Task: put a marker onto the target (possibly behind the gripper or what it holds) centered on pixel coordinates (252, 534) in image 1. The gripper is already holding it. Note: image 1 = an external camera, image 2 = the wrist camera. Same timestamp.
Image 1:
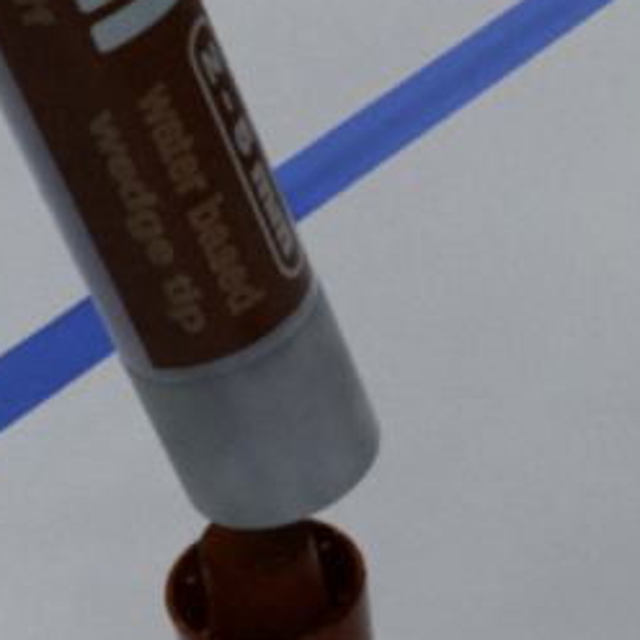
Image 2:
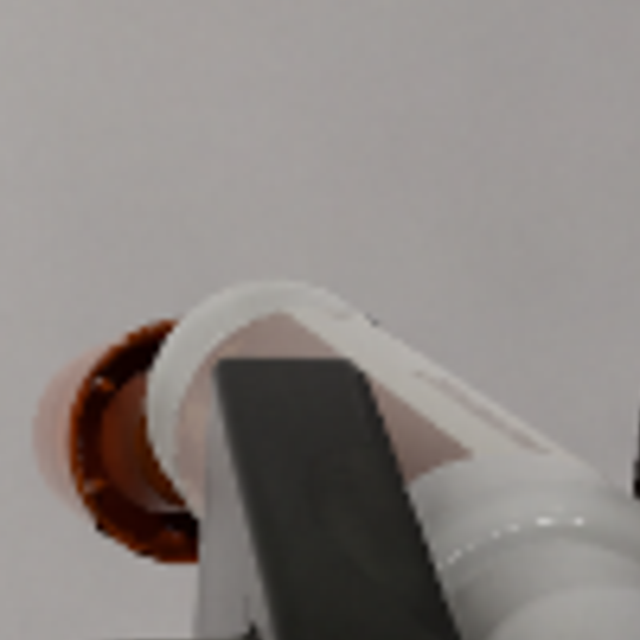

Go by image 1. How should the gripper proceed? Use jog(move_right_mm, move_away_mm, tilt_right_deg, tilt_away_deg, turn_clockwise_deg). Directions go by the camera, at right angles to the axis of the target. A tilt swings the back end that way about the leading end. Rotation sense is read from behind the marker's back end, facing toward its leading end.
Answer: jog(-4.0, 0.4, 9, -1, 0)
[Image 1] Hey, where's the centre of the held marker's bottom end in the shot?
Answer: (282, 459)
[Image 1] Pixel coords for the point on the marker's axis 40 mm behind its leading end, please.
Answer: (105, 69)
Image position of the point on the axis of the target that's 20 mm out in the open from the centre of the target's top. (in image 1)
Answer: (208, 351)
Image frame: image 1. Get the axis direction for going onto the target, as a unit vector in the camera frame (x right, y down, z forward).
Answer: [0.27, 0.83, 0.49]
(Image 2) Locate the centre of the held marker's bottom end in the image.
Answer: (270, 404)
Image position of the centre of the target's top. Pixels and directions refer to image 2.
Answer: (205, 443)
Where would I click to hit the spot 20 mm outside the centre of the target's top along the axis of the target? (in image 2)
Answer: (275, 450)
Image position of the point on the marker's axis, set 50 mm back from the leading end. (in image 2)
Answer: (393, 524)
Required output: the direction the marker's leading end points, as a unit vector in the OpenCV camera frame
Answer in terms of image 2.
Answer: [0.00, -0.11, 0.99]
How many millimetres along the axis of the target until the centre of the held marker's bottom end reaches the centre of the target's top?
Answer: 7.7 mm
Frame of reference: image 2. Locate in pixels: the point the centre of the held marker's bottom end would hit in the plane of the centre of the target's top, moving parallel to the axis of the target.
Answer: (244, 403)
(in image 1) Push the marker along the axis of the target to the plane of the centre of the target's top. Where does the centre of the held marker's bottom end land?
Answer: (298, 528)
